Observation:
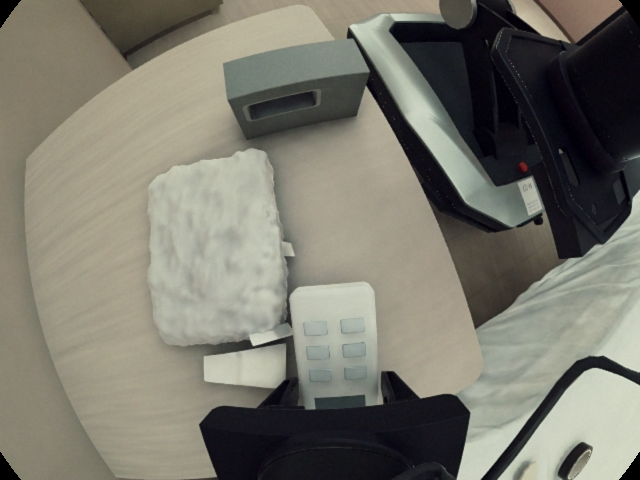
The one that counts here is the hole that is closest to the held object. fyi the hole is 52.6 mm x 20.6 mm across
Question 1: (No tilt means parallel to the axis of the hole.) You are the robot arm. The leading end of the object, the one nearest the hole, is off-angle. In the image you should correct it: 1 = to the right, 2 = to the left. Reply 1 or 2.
2

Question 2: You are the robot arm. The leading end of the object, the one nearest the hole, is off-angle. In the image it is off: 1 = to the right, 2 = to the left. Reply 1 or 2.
1

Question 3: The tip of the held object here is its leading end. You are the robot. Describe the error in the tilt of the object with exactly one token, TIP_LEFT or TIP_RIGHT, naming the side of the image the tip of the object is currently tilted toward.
TIP_RIGHT

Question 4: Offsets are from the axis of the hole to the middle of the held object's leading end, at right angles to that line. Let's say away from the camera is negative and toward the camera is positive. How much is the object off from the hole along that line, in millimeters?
+6.3 mm

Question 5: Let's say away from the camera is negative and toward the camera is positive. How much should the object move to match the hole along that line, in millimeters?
-6.3 mm

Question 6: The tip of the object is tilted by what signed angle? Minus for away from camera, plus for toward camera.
+4°
